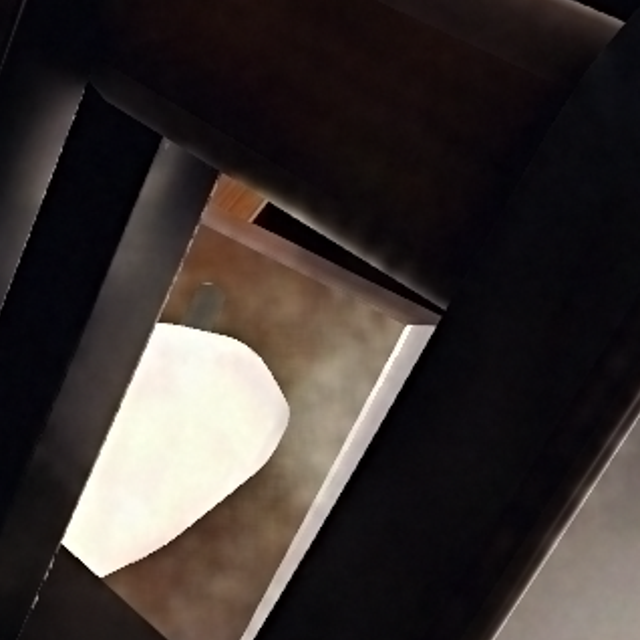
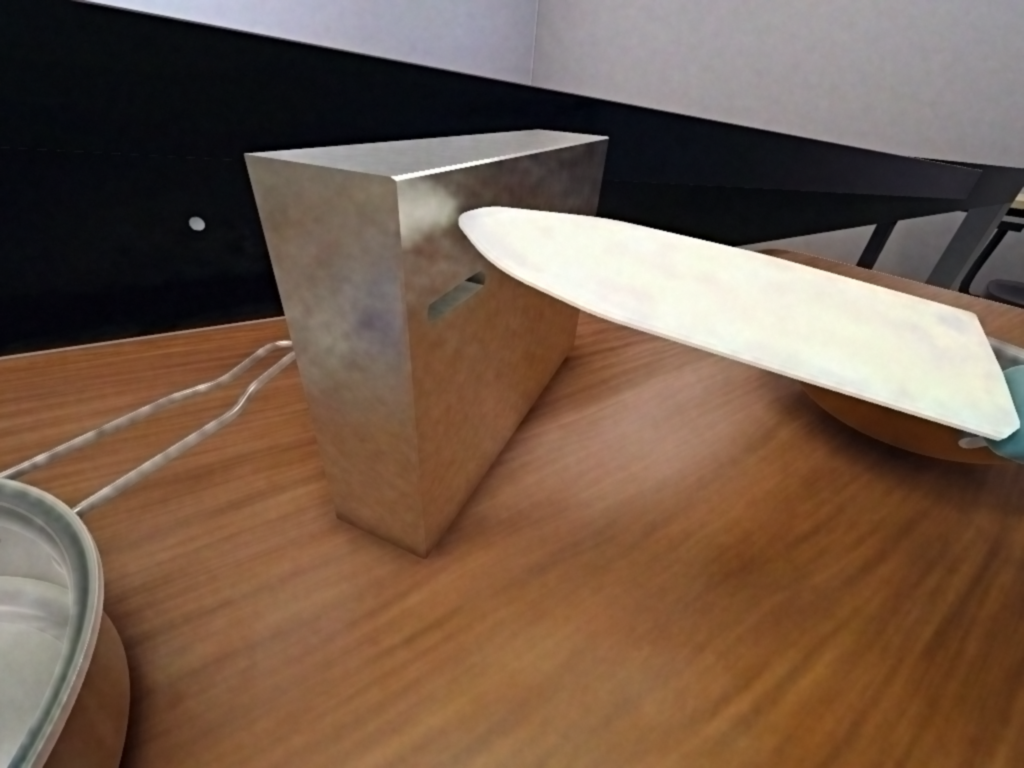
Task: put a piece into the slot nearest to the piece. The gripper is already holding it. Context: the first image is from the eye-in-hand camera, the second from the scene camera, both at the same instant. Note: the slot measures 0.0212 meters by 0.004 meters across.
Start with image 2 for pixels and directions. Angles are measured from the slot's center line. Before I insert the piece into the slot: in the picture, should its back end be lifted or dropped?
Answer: Lifted
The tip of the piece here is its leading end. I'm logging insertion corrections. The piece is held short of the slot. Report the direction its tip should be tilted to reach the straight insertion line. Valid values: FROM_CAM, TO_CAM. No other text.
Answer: FROM_CAM
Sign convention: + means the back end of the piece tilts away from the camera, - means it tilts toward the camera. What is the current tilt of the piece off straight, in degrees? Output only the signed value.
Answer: +11
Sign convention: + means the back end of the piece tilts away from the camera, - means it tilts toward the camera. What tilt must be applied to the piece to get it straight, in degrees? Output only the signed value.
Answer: -11
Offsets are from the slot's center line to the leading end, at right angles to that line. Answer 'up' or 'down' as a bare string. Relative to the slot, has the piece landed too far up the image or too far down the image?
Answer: up
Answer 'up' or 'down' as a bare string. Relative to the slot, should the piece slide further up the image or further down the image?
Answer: down
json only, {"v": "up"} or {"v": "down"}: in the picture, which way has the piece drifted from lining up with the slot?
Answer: {"v": "up"}
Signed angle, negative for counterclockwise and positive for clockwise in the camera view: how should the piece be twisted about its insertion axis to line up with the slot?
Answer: 18°
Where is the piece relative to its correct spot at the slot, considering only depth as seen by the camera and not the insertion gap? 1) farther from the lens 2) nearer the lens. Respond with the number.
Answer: 2
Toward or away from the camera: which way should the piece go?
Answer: Away from the camera
